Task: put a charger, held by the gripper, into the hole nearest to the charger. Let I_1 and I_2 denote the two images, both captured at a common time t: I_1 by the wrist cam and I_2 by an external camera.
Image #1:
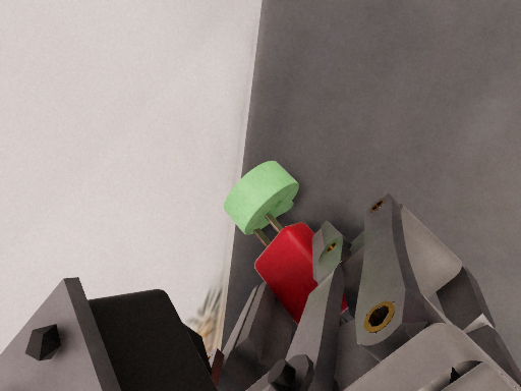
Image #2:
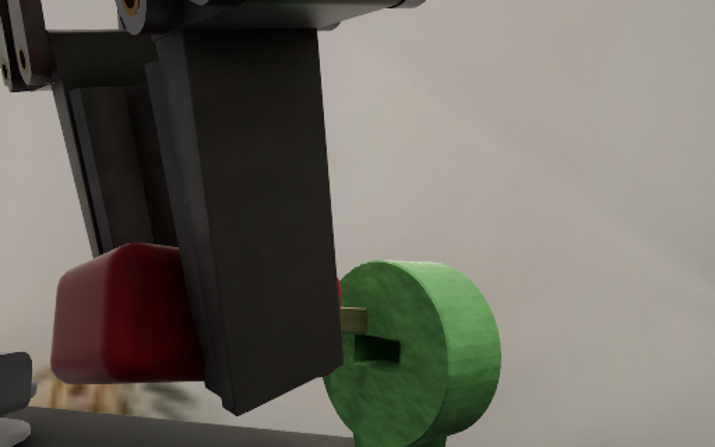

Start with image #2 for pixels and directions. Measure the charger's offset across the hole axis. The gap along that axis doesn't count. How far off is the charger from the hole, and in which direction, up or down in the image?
7.8 mm up

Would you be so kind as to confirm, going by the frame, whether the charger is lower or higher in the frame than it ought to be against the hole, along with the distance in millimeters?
Higher, 7.8 mm

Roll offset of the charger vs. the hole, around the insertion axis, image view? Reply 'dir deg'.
ccw 10

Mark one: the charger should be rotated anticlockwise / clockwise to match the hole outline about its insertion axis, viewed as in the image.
clockwise

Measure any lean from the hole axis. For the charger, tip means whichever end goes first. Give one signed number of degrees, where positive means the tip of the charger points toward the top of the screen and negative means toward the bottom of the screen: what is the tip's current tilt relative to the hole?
-4

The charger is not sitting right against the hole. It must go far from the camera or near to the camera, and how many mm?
Near to the camera, by 6.9 mm.

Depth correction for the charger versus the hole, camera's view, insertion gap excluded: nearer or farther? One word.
nearer

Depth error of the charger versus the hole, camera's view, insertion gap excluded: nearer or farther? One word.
farther

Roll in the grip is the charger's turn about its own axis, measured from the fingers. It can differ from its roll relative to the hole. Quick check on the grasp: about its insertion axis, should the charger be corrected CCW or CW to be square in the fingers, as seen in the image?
CW

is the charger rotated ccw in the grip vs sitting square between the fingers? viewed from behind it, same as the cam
yes

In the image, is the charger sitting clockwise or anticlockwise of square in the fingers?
anticlockwise
